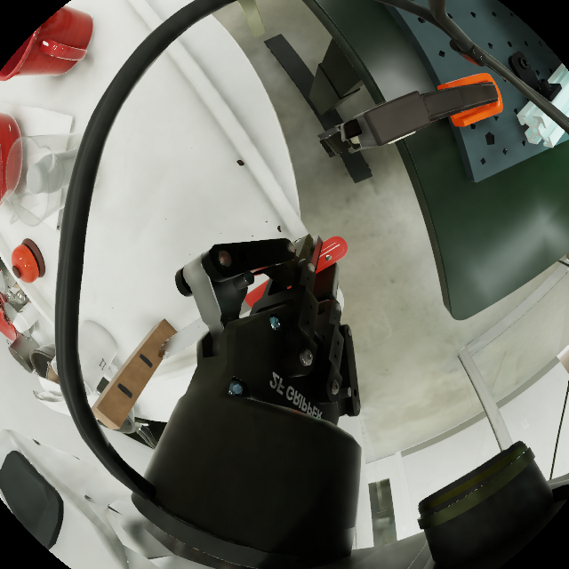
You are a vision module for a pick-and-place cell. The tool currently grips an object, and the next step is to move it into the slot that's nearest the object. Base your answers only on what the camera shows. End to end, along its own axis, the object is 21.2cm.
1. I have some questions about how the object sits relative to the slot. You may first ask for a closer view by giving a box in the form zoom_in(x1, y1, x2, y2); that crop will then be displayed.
zoom_in(100, 310, 200, 410)
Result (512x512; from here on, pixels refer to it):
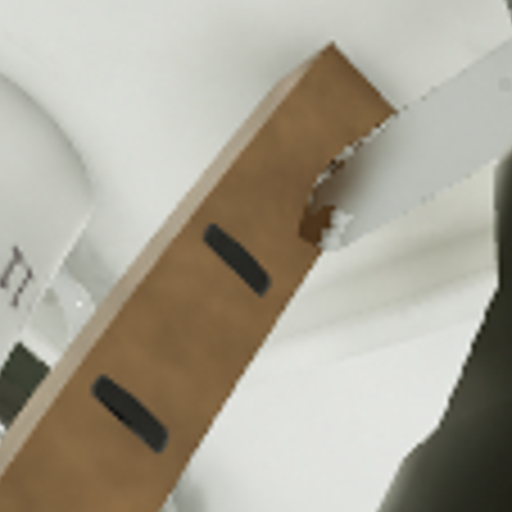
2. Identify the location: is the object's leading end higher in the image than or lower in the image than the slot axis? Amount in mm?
lower, 3.3 mm
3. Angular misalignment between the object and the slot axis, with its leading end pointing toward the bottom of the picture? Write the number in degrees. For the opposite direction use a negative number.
2
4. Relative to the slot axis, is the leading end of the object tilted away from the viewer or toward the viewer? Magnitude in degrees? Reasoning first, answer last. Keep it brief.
Leading end at (302, 238)
50 mm back along its center line: (447, 144)
If it were straight, that would be at (439, 158)
The difference has a component of 14.7 px away from the viewer
At about 3.86 px/mm, that's 14.7 / 3.86 = 3.8 mm
Its rear end leans asin(3.8 / 50) = 4° that way, so its leading end points toward the viewer
Answer: toward, 4°
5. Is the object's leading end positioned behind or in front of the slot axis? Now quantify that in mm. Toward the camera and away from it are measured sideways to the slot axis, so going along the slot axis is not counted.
behind, 1.9 mm
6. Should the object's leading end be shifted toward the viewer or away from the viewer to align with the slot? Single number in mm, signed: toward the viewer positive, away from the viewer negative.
1.9
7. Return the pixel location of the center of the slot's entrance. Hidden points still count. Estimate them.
(238, 258)
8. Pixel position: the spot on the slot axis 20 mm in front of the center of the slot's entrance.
(280, 232)
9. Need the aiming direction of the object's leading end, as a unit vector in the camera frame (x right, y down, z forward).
[-0.82, 0.51, 0.27]
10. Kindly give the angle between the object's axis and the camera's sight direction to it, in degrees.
40°
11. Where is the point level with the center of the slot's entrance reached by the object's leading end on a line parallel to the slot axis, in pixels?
(251, 268)
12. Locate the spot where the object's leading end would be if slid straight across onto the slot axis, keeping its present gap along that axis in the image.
(288, 227)
